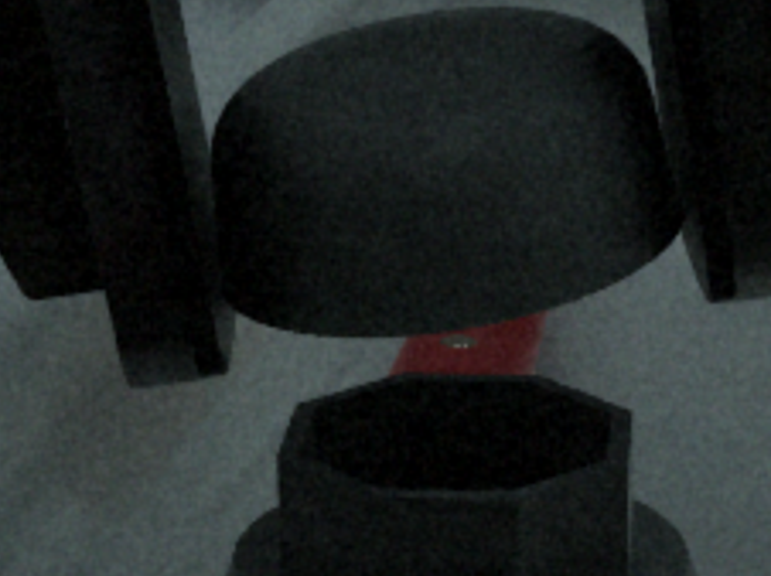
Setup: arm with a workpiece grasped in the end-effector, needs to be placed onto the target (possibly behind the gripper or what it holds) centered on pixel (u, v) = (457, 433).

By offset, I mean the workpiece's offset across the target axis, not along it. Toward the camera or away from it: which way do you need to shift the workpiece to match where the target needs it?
Away
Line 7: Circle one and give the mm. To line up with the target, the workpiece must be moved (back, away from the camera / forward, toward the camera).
Back, away from the camera, 1.6 mm
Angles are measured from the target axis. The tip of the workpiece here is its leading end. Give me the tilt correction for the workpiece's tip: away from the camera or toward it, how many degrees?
Toward the camera, 3°
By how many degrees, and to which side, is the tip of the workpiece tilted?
8° to the right
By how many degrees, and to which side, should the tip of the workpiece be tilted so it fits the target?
8° to the left
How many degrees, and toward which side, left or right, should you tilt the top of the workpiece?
8 degrees, right
